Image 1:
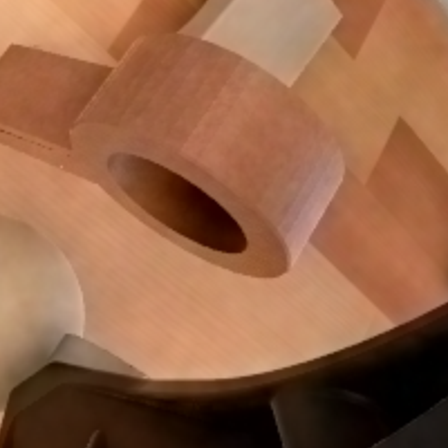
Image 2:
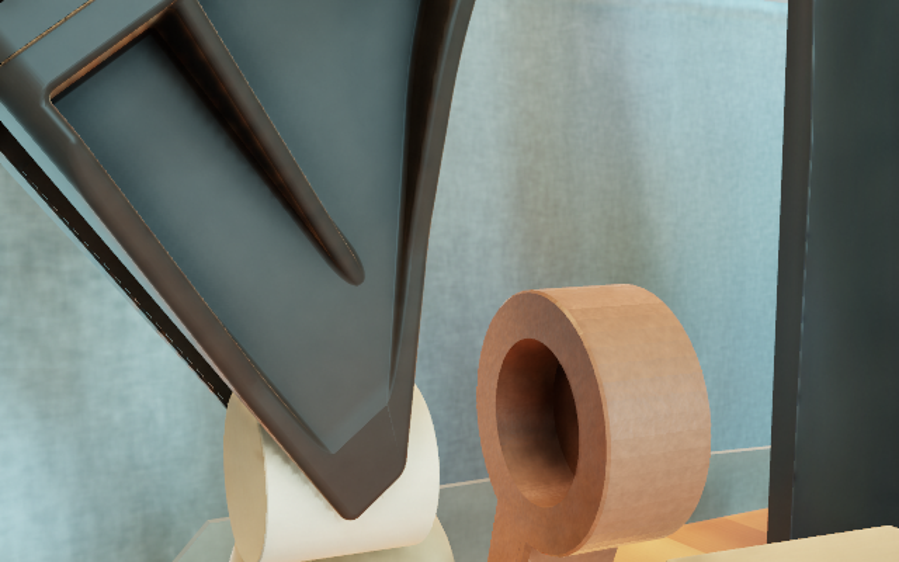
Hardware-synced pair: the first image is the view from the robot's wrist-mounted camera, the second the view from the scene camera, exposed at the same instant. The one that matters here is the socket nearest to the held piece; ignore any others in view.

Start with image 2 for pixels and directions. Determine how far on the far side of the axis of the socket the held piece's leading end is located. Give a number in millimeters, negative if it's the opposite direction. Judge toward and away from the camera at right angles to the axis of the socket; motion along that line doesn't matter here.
-12

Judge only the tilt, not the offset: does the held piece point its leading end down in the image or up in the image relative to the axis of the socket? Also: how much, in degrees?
Down, 1 degree
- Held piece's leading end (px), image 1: (126, 373)
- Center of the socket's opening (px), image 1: (175, 205)
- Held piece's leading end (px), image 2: (406, 458)
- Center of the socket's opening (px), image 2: (534, 422)
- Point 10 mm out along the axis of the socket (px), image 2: (488, 428)
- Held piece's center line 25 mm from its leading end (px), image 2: (262, 474)
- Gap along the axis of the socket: 32 mm
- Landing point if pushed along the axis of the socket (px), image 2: (568, 437)
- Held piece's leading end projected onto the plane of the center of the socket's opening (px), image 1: (213, 242)
